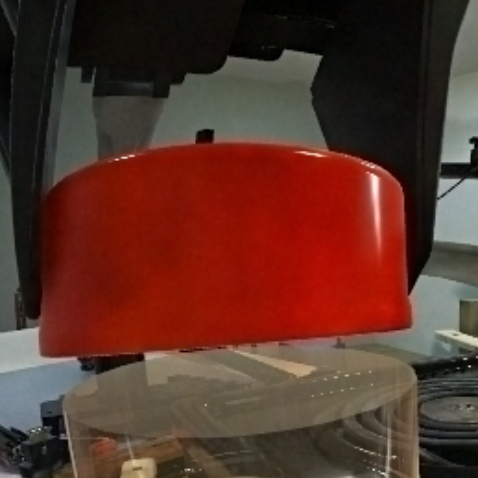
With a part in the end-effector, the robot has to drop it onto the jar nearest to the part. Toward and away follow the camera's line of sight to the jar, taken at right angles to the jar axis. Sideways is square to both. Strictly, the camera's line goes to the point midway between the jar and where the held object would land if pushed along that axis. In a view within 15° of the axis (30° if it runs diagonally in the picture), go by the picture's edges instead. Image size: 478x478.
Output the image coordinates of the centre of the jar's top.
[238, 376]

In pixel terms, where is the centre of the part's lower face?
[226, 340]

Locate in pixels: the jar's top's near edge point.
[245, 433]

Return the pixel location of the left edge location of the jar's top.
[66, 387]

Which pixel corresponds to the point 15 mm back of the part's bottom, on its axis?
[222, 240]

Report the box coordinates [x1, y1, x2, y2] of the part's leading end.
[41, 327, 413, 360]

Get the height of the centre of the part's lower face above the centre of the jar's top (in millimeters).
4.0

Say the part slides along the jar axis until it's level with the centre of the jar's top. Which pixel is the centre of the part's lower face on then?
[228, 367]

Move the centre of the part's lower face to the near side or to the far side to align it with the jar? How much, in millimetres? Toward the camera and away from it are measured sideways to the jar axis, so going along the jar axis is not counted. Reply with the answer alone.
6.5 mm to the near side

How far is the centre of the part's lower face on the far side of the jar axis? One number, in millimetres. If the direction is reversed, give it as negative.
+6.5

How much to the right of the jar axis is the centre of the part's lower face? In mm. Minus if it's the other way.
-1.4

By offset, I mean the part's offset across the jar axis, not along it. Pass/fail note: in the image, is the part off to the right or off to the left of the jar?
Off to the left

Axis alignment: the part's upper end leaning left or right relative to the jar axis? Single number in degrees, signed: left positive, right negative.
+1

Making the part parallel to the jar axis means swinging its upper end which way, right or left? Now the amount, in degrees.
1 deg right

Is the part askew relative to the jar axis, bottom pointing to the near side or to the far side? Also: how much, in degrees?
8 deg to the near side
